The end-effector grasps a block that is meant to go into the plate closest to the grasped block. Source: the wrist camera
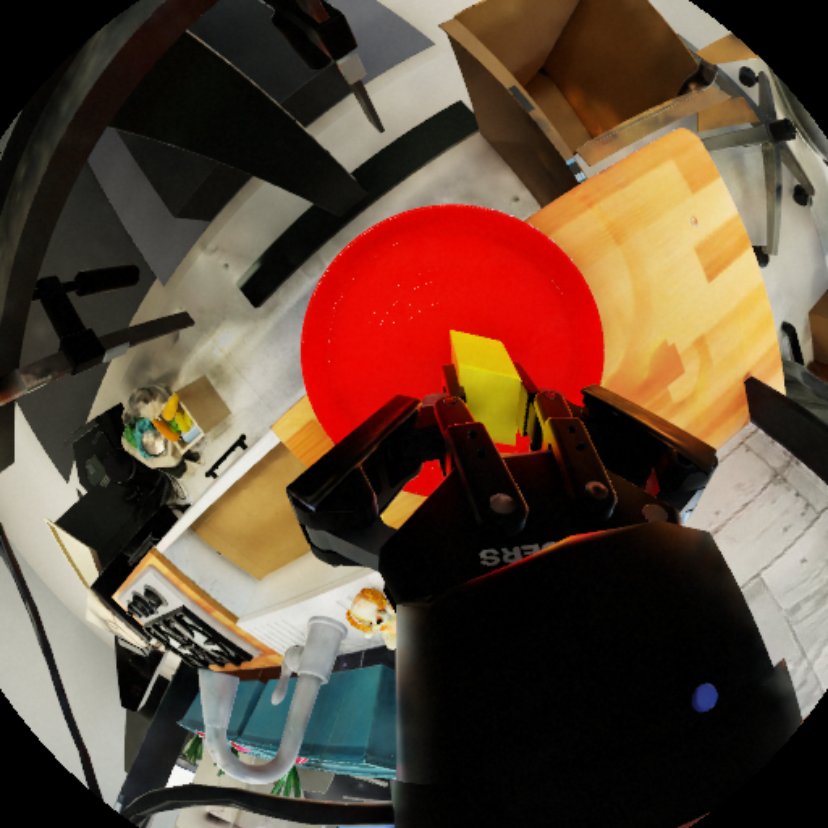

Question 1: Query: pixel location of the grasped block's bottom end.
(477, 367)
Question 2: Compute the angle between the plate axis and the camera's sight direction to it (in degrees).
16°
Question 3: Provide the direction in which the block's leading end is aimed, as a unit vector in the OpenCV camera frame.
[0.00, -0.59, 0.80]
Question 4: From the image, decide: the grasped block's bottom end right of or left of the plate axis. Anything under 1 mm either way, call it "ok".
Right
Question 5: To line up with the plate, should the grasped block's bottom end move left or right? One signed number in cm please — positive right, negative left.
-1.25
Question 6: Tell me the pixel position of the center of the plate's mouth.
(454, 368)
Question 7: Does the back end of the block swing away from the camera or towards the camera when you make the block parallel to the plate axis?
Towards
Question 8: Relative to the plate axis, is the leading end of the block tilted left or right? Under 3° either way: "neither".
neither
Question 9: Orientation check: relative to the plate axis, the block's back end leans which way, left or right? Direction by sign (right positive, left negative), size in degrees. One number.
+1
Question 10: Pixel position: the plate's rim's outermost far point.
(481, 494)
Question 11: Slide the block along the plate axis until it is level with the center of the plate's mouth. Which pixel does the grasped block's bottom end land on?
(476, 364)
